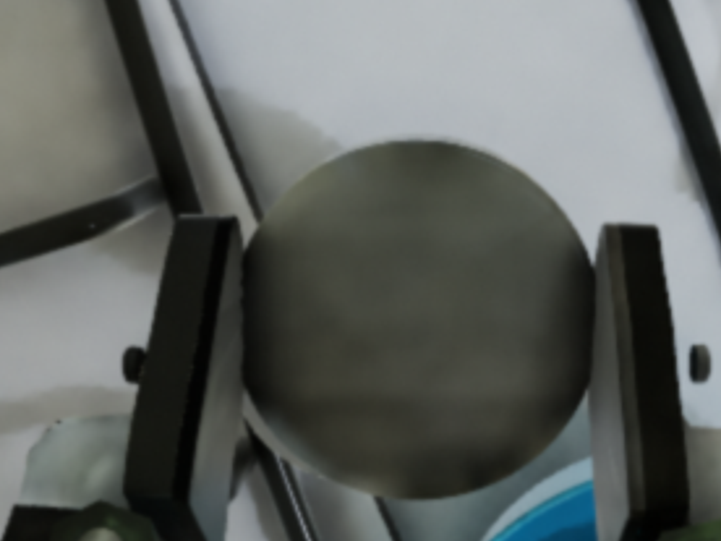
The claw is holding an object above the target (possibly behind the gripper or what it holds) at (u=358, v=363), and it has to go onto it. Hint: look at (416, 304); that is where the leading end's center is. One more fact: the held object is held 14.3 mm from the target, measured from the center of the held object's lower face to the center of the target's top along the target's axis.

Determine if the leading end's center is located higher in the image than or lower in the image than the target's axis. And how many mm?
12.1 mm higher
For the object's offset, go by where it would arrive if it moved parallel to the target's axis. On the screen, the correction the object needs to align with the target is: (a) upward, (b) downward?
(b) downward
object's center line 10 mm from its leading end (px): (416, 321)
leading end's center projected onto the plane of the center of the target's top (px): (416, 282)
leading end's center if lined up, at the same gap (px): (353, 392)
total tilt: 1°
